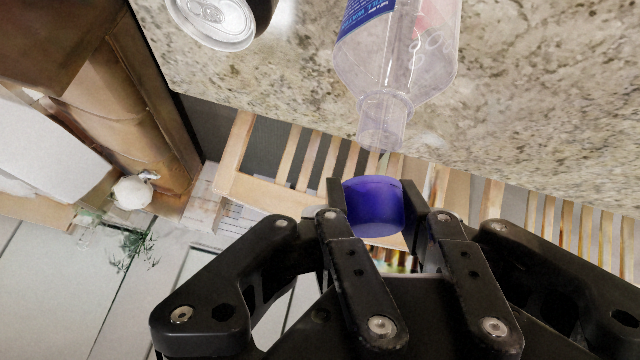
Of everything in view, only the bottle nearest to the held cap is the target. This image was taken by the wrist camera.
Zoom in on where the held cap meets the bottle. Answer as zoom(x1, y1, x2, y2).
zoom(270, 60, 460, 250)
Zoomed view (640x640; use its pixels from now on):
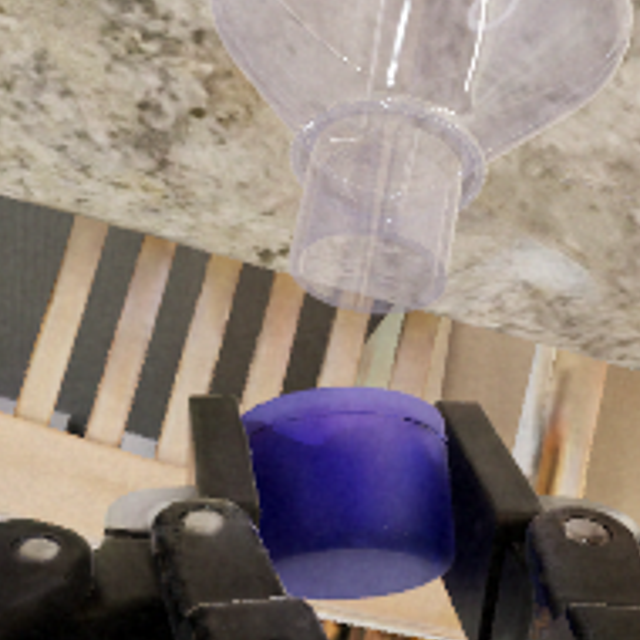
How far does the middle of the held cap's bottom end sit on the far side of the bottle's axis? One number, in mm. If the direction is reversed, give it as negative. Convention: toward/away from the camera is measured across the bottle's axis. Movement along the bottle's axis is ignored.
-1.9
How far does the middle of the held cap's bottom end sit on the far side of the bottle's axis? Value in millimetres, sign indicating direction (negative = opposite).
-1.9
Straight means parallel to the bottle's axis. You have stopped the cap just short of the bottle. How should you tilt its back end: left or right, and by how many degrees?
Left, 13°
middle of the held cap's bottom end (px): (335, 431)
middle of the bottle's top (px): (366, 273)
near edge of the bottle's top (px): (374, 228)
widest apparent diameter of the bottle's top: 161 px
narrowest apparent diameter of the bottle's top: 85 px
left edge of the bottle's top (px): (286, 260)
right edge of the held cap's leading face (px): (442, 429)
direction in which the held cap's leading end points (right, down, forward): [0.00, -0.90, 0.43]
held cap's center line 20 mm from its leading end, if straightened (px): (311, 559)
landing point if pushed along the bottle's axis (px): (365, 266)
